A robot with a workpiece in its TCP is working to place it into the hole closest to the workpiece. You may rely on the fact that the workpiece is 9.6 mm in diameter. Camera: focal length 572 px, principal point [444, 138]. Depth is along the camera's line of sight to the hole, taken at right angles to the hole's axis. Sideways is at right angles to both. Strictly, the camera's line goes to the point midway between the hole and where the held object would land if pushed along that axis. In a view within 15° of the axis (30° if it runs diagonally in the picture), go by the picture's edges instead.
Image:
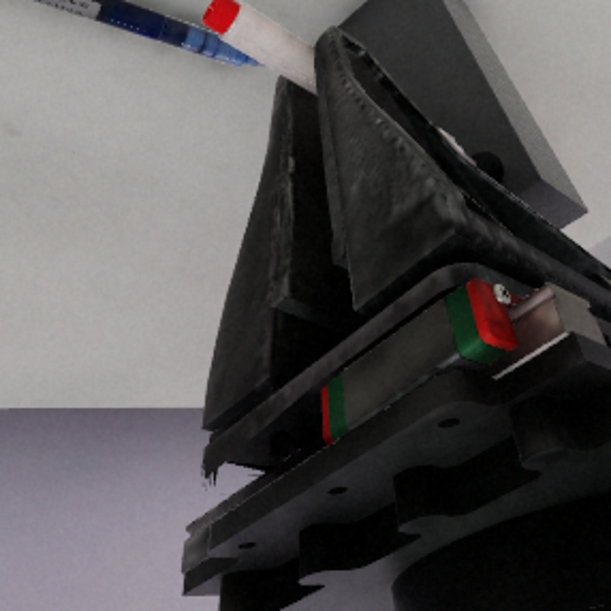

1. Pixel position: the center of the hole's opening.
[481, 175]
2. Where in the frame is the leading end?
[473, 169]
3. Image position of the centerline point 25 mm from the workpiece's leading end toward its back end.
[411, 131]
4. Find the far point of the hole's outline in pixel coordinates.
[463, 165]
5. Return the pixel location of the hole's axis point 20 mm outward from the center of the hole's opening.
[445, 154]
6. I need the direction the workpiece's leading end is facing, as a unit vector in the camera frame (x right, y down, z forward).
[0.69, 0.44, 0.57]
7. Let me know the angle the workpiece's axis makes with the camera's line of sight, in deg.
51
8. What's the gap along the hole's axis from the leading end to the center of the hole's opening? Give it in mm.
5.8 mm
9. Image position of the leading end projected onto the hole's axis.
[471, 170]
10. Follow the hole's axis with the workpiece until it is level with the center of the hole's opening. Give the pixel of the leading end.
[482, 174]
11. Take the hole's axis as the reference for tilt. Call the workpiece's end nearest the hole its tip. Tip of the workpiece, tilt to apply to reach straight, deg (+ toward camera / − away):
-15°
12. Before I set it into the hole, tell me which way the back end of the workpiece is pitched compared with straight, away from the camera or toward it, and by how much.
Away from the camera by 15°
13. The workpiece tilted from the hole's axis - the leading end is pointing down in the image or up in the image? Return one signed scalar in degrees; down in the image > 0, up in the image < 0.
1
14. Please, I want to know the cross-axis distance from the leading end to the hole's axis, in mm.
0.6
